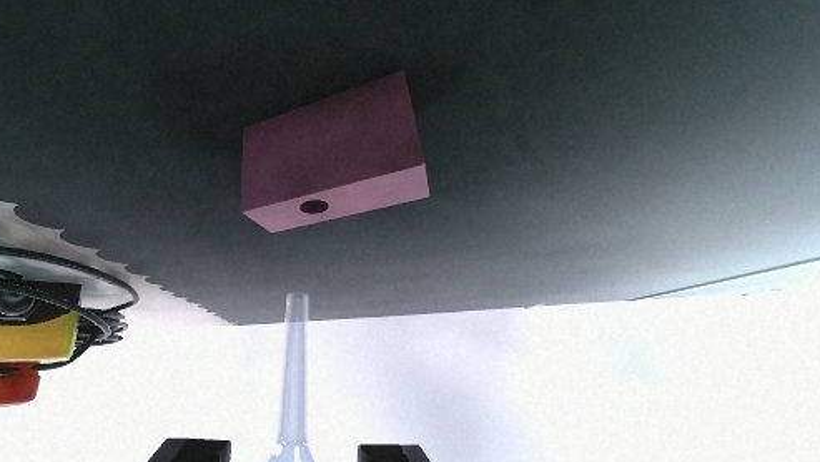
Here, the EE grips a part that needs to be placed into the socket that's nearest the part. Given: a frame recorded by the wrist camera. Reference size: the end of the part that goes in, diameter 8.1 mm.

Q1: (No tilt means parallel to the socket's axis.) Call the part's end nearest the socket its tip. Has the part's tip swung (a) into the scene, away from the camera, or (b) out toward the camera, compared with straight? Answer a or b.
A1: a

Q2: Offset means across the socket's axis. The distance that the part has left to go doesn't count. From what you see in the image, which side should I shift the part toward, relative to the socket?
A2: The right

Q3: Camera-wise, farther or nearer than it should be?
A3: Nearer

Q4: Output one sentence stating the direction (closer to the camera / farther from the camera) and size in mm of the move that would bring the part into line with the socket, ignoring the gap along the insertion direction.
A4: Move it 8.2 mm farther from the camera.

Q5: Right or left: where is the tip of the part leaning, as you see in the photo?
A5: right
